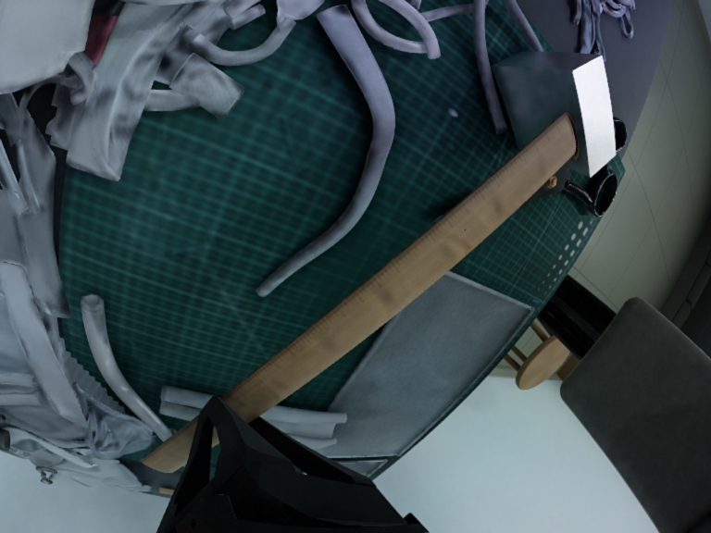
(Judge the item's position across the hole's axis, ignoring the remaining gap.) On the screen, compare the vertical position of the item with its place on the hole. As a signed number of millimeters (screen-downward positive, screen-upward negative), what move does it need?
+2.5 mm
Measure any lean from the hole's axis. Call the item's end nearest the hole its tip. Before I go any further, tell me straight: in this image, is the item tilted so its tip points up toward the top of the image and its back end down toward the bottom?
Yes
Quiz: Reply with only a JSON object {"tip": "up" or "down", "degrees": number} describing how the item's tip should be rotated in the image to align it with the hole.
{"tip": "down", "degrees": 5.1}
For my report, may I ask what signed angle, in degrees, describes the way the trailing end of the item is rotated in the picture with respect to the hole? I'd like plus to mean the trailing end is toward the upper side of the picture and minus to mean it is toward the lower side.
-5.1°
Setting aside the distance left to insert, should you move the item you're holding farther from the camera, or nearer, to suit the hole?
Farther
